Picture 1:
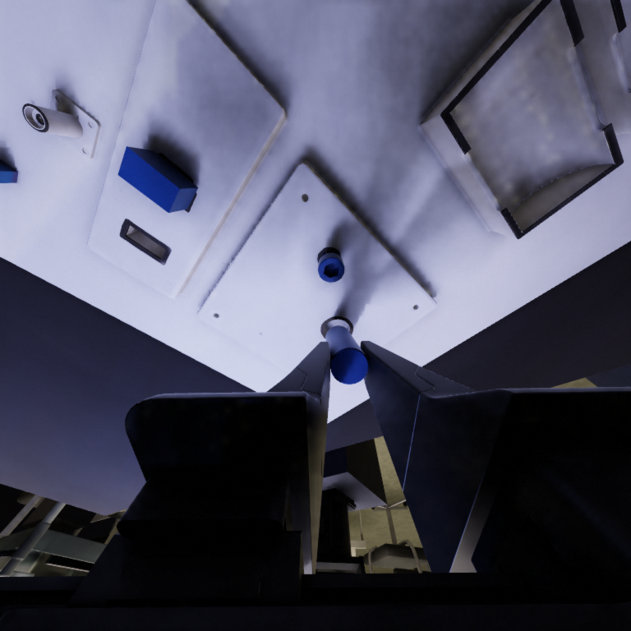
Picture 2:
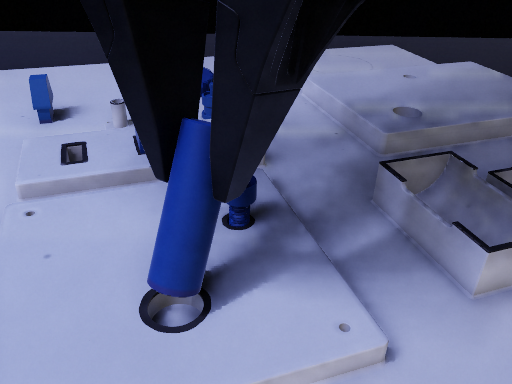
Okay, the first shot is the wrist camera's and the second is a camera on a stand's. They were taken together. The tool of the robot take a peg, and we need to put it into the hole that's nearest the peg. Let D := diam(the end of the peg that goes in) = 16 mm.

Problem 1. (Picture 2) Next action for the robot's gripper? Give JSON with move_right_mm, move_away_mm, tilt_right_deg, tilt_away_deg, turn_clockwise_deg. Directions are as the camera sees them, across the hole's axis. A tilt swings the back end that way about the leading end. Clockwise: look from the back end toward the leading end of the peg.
{"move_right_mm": 0.1, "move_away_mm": 0.2, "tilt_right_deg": -16, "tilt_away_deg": -19, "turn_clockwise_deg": 0}
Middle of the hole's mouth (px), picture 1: (337, 330)
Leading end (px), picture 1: (338, 337)
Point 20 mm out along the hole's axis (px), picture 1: (339, 350)
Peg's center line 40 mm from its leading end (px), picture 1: (346, 358)
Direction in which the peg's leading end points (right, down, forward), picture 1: [0.01, -0.14, 0.99]
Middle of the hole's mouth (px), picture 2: (175, 305)
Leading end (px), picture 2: (173, 286)
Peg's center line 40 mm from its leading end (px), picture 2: (203, 155)
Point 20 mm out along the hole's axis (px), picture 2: (171, 254)
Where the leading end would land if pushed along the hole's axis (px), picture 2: (175, 305)
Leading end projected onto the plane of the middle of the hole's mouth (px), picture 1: (337, 330)
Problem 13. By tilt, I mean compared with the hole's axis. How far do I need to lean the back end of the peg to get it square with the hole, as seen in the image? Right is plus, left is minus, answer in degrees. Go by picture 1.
-4°
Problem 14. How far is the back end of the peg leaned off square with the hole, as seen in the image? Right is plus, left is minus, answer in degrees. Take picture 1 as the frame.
4°
